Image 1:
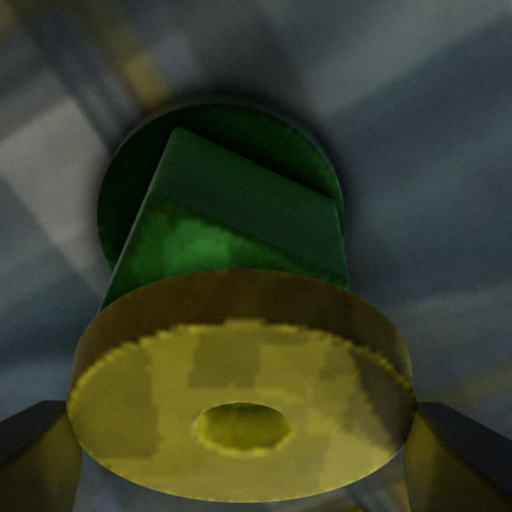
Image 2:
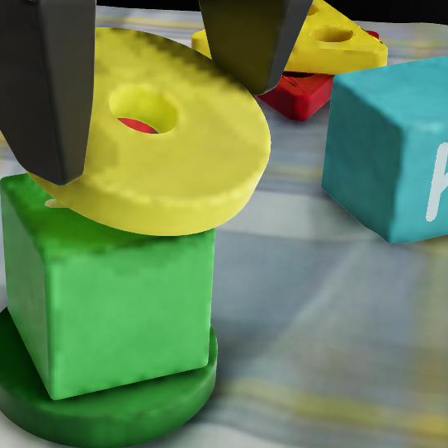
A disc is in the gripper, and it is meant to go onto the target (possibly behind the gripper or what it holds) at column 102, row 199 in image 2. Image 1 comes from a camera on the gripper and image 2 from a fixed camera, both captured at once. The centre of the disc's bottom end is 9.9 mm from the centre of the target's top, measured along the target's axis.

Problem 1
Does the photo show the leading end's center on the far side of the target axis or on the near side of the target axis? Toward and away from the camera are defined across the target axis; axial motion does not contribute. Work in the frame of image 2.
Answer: Far side

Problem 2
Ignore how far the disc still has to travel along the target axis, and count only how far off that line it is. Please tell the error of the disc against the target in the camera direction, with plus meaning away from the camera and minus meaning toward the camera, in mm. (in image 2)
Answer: +2.2 mm

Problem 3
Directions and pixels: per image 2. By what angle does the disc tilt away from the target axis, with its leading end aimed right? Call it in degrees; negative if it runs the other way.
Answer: -15

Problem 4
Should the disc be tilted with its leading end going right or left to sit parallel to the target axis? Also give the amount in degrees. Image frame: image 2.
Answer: Right, 15°

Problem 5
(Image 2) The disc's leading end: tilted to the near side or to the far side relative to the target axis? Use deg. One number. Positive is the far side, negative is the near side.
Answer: 14

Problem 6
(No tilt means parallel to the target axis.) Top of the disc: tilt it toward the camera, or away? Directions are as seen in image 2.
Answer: Away

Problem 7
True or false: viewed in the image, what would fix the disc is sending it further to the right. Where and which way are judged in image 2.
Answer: False

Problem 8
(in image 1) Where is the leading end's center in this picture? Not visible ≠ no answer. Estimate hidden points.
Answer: (243, 378)

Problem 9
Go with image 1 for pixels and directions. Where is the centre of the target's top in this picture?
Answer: (209, 325)

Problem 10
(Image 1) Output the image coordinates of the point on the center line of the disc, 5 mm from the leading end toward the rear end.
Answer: (242, 410)

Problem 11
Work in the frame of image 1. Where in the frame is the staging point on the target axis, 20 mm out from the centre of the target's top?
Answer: (197, 412)

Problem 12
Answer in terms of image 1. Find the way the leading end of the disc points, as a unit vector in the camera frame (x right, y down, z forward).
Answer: [-0.01, -0.81, 0.59]

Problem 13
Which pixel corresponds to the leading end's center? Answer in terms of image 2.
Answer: (132, 142)

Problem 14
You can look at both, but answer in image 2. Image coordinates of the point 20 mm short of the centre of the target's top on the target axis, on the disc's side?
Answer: (101, 94)

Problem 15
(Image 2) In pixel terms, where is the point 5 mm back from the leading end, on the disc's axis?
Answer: (140, 120)

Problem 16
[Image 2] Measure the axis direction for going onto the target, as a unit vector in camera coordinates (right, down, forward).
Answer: [0.03, 0.84, 0.55]

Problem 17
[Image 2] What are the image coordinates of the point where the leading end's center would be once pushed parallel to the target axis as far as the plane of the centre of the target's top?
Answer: (131, 193)

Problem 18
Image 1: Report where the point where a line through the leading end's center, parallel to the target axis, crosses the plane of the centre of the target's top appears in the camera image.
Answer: (245, 338)

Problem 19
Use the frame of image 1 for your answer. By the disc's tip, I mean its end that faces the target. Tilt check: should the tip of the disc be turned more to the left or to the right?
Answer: right
